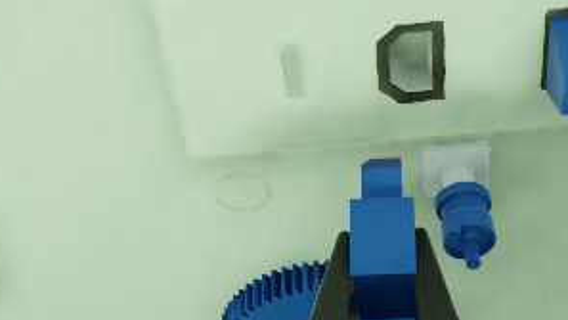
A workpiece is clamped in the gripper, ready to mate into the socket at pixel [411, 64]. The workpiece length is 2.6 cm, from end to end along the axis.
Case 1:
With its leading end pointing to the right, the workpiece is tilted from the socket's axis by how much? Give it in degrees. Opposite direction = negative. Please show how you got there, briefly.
Leading end at [381, 180]
20 mm back along its center line: [384, 268]
If it were straight, that would be at [390, 255]
The difference has a component of 8.0 px to the left
At about 5.17 px/mm, that's 8.0 / 5.17 = 1.5 mm
Its rear end leans asin(1.5 / 20) = 4° that way, so its leading end points to the right
So: 4
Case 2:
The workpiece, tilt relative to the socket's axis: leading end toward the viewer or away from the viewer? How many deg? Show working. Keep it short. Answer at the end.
Leading end at [381, 180]
20 mm back along its center line: [384, 268]
If it were straight, that would be at [390, 255]
The difference has a component of 14.1 px away from the viewer
At about 3.26 px/mm, that's 14.1 / 3.26 = 4.3 mm
Its rear end leans asin(4.3 / 20) = 12° that way, so its leading end points toward the viewer
So: Toward, 12 deg
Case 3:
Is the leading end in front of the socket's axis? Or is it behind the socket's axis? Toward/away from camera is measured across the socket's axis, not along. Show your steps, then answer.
Leading end at [381, 180], socket at [411, 64]
Gap along the axis ≈ 36.1 mm
Pushed straight in, it lands at [369, 66]
Its miss has a component of 3.1 px toward the viewer
Scale that way ≈ 3.34 px/mm
Offset = 3.1 / 3.34 = 0.9 mm
So: In front
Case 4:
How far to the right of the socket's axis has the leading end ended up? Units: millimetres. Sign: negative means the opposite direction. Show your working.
Leading end at [381, 180], socket at [411, 64]
Gap along the axis ≈ 36.1 mm
Pushed straight in, it lands at [369, 66]
Its miss has a component of 41.9 px to the left
Scale that way ≈ 4.35 px/mm
Offset = 41.9 / 4.35 = 9.6 mm
So: -9.6
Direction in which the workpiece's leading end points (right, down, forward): [-0.06, -0.85, 0.52]
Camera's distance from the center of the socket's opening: 24.1 cm
